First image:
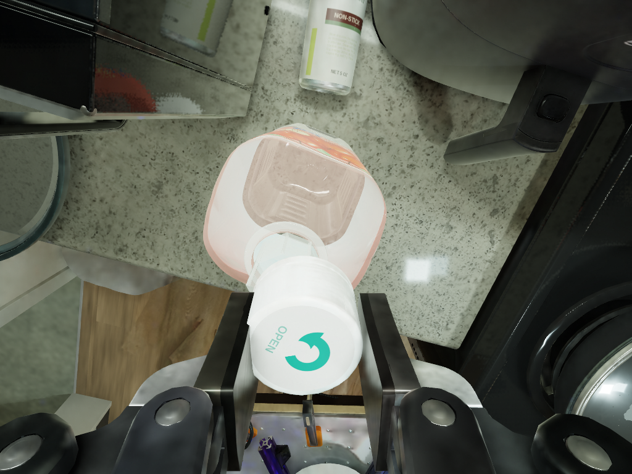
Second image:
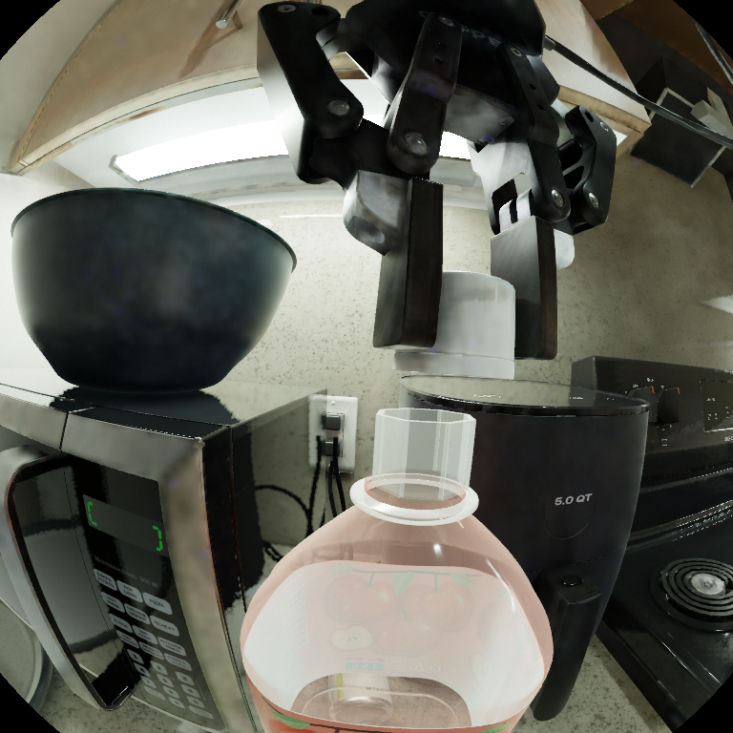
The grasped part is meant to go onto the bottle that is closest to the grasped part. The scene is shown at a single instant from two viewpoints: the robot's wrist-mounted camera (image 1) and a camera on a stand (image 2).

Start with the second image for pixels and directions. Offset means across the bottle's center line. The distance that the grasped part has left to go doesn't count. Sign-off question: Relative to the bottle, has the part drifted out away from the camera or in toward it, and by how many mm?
Out away from the camera, 3.4 mm
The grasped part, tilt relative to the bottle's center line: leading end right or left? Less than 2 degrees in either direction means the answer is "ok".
ok
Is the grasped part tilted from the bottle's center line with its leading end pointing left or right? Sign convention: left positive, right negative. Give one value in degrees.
1
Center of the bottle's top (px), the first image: (284, 285)
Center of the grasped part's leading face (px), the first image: (303, 300)
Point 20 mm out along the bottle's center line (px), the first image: (276, 319)
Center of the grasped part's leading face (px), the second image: (453, 375)
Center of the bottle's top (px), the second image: (426, 414)
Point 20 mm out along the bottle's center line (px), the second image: (430, 333)
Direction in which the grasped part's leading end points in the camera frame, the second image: [-0.08, 1.00, 0.01]
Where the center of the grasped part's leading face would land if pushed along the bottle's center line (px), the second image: (450, 414)
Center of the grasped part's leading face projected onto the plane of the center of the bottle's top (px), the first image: (305, 284)
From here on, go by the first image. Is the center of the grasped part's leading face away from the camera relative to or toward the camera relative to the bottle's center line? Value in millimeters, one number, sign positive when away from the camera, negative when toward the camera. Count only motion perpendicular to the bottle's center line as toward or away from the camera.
-1.3
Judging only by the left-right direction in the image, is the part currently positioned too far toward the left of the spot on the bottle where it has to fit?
No
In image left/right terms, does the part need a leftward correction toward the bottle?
Yes
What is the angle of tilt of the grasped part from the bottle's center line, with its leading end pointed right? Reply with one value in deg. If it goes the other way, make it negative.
-1
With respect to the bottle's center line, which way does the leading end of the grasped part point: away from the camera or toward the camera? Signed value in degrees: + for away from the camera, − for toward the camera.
0
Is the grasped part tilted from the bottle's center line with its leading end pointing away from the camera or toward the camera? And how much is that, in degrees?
0 degrees
